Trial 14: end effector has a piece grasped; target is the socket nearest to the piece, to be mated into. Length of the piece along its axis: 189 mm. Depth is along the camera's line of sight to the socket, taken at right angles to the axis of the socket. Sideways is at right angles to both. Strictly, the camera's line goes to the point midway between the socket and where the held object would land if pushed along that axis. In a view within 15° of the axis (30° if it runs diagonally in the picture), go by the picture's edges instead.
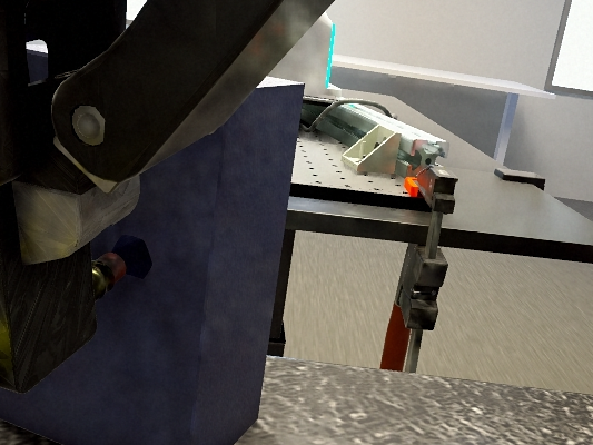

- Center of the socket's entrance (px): (131, 258)
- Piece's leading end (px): (115, 264)
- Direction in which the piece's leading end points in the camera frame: [0.33, -0.40, 0.86]
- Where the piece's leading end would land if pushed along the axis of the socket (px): (125, 259)

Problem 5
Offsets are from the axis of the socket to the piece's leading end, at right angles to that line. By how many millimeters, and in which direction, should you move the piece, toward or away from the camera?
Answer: 2 mm toward the camera

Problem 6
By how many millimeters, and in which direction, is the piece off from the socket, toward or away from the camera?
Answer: 2 mm away from the camera

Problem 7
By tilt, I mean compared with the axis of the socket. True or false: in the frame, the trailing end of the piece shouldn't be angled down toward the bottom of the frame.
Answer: True

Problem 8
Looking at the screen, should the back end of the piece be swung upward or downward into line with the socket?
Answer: upward
